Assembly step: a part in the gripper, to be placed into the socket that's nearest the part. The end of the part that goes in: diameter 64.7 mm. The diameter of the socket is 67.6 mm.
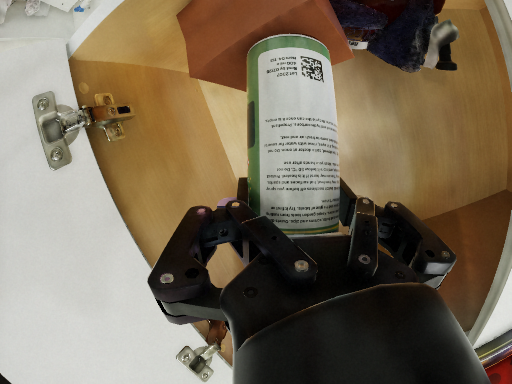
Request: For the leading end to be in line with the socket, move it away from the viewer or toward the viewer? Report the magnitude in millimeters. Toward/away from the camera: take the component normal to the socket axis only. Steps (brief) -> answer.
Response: Leading end at [288, 56], socket at [285, 57]
Gap along the axis ≈ 8.3 mm
Pushed straight in, it lands at [285, 48]
Its miss has a component of 8.5 px toward the viewer
Scale that way ≈ 0.61 px/mm
Offset = 8.5 / 0.61 = 13.9 mm
=> 13.9 mm away
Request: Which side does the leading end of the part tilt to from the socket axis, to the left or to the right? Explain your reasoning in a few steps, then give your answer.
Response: Leading end at [288, 56]
50 mm back along its center line: [291, 114]
If it were straight, that would be at [305, 112]
The difference has a component of 13.2 px to the left
At about 1.36 px/mm, that's 13.2 / 1.36 = 9.7 mm
Its tail end leans asin(9.7 / 50) = 11° that way, so its leading end points to the right
=> Right
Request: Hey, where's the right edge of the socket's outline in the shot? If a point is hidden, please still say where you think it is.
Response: [323, 48]
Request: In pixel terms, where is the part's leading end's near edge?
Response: [281, 32]
